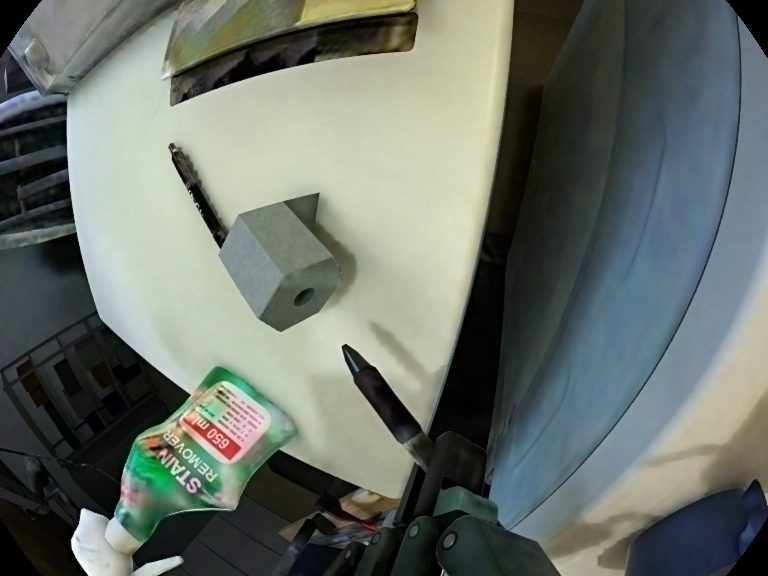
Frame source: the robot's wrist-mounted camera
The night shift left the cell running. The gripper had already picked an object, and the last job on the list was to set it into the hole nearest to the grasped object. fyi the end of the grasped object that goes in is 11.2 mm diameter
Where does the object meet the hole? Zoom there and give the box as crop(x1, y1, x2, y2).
crop(240, 220, 430, 410)
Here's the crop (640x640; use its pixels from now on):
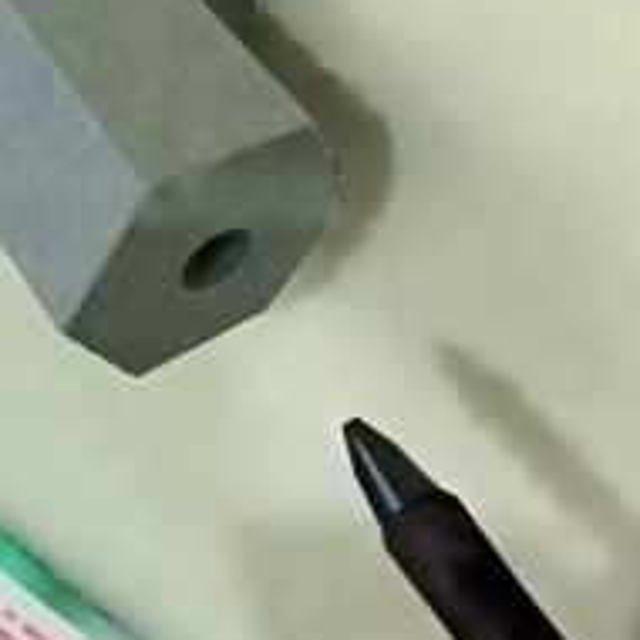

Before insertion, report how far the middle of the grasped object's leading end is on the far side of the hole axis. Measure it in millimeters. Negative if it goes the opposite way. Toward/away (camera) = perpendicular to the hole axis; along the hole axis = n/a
0.1

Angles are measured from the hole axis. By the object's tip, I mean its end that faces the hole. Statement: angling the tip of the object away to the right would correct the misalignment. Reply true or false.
false

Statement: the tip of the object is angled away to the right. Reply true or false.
true

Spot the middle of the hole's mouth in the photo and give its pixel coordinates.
(216, 260)

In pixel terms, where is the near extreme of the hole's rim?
(203, 244)

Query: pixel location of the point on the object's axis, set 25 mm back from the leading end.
(461, 580)

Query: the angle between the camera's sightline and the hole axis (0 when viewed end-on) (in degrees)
63°

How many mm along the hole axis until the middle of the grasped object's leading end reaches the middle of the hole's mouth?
30.2 mm

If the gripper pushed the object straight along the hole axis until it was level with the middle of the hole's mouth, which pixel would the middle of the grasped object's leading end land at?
(216, 260)

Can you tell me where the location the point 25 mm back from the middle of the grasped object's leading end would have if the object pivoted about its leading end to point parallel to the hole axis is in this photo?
(478, 569)

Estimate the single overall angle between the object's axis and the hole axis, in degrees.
7°
